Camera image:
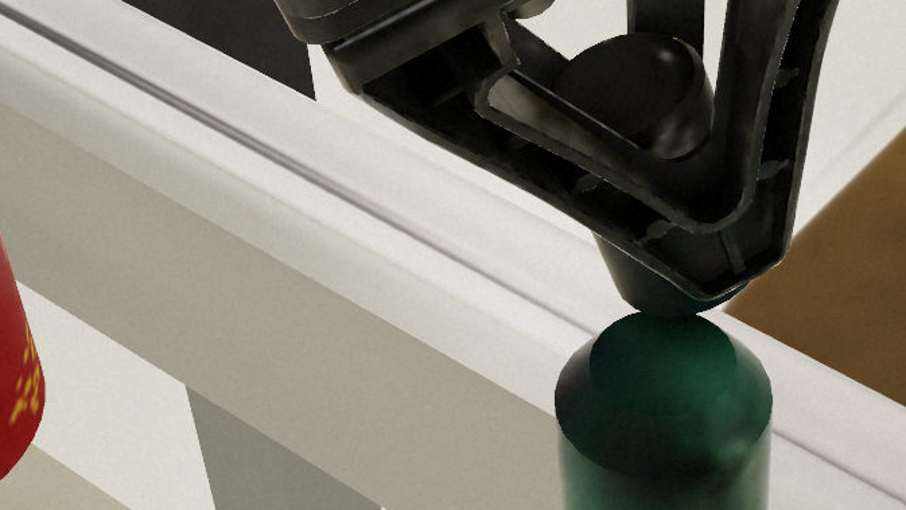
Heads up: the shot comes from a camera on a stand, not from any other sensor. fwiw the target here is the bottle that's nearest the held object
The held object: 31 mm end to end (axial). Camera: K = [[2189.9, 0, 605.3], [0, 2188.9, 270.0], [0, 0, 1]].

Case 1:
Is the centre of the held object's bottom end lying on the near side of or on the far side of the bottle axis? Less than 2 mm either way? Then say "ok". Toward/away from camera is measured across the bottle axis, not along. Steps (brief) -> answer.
Lower end at (689, 256), bottle at (662, 361)
Gap along the axis ≈ 3.7 mm
Pushed straight on, it lands at (689, 276)
Its miss has a component of 84.7 px to the far side
Scale that way ≈ 5.5 px/mm
Offset = 84.7 / 5.5 = 15.4 mm
Answer: Far side
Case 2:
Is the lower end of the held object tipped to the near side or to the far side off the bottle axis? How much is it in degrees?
Far side, 2°
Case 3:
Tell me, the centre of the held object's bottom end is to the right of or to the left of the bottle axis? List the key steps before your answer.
Lower end at (689, 256), bottle at (662, 361)
Gap along the axis ≈ 3.7 mm
Pushed straight on, it lands at (689, 276)
Its miss has a component of 26.7 px right
Scale that way ≈ 7.66 px/mm
Offset = 26.7 / 7.66 = 3.5 mm
Answer: Right
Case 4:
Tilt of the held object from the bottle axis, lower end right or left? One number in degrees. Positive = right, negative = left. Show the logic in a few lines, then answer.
Lower end at (689, 256)
30 mm back along its center line: (623, 93)
If it were straight, that would be at (689, 81)
The difference has a component of 65.8 px left
At about 8.17 px/mm, that's 65.8 / 8.17 = 8.1 mm
Its tail end leans asin(8.1 / 30) = 16° that way, so its lower end points right
Answer: 16
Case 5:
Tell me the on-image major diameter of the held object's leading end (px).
159 px
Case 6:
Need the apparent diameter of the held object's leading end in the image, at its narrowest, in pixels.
110 px
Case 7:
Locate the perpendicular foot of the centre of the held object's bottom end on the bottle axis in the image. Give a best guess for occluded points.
(662, 341)
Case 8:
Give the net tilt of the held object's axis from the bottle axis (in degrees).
16°
